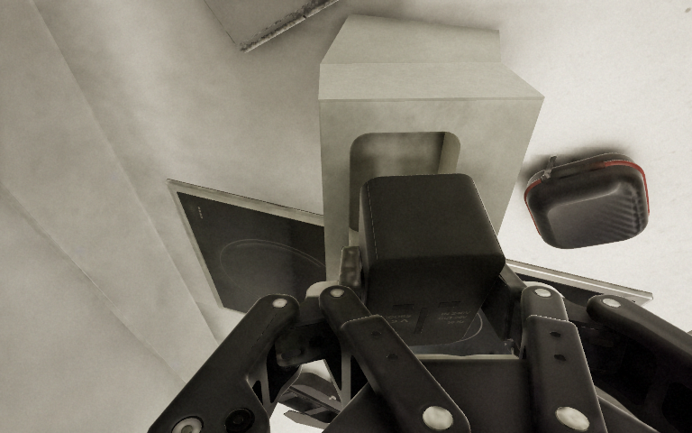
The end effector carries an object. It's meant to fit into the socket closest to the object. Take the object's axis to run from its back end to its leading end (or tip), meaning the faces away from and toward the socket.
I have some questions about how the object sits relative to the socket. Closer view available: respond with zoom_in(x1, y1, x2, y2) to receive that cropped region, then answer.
zoom_in(230, 40, 550, 360)
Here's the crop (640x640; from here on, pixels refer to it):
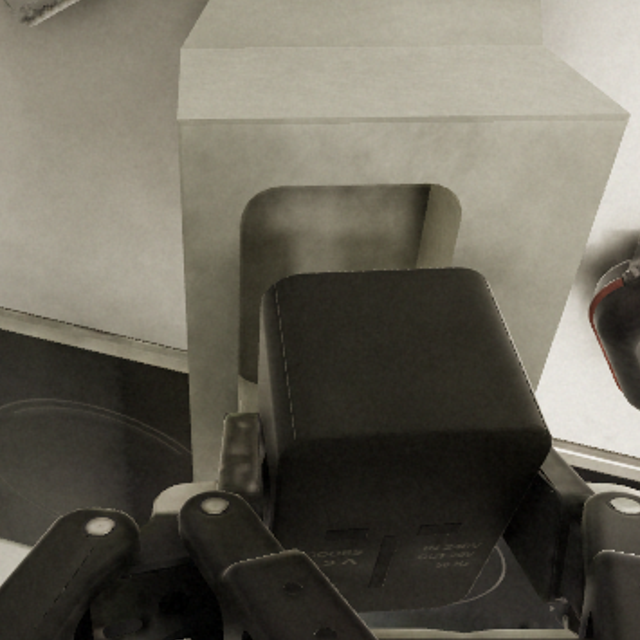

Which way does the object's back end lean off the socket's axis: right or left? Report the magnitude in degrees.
2 deg left

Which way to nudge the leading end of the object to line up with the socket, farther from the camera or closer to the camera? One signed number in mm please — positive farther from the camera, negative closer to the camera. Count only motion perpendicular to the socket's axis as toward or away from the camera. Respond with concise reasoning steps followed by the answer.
Leading end at [356, 385], socket at [338, 329]
Gap along the axis ≈ 12.6 mm
Pushed straight in, it lands at [348, 353]
Its miss has a component of 25.5 px farther from the camera
Scale that way ≈ 3.13 px/mm
Offset = 25.5 / 3.13 = 8.1 mm
Answer: -8.1

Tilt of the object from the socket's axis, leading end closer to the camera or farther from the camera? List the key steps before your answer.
If it were straight, the object would be seen about 42° from end-on
It's seen about 52° from end-on
Its back end leans 52 - 42 = 10° farther from the camera, so its leading end points closer to the camera
Answer: closer

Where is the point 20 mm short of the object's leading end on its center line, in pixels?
[371, 456]

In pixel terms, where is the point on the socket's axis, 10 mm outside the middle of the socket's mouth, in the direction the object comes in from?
[345, 354]

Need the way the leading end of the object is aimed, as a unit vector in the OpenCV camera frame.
[-0.05, -0.75, 0.66]

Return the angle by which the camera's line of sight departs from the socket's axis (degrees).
38
